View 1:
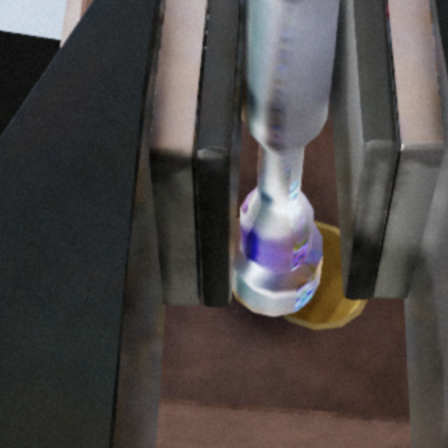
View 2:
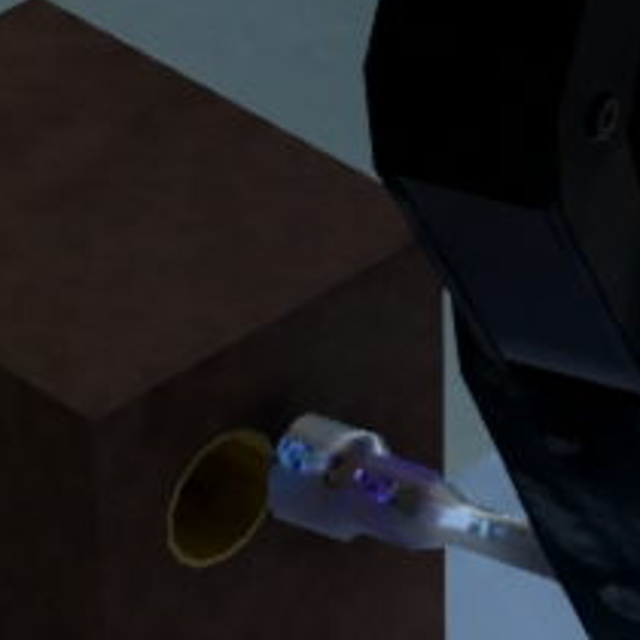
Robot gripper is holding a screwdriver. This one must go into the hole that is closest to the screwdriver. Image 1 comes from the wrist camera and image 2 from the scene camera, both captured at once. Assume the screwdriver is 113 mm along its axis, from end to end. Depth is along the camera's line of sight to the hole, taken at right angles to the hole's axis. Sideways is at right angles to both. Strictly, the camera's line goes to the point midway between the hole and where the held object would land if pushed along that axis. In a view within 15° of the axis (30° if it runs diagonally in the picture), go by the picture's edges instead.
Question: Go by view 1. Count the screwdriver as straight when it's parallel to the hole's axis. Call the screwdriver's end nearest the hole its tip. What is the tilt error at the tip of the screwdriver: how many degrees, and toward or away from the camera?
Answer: 7.7° away from the camera

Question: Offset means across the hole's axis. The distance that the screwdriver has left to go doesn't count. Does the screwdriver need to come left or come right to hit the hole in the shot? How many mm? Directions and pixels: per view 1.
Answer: Right, 3.9 mm

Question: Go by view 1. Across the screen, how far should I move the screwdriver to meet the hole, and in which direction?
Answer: 3.9 mm to the right

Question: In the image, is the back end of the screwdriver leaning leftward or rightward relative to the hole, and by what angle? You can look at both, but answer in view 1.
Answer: Leftward, 10.4°

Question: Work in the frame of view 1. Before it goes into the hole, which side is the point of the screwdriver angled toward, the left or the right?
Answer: It's angled toward the right.

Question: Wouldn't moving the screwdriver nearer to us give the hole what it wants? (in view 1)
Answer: No

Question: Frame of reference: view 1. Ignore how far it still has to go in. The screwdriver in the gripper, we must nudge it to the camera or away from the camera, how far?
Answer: Away from the camera, 5.2 mm.
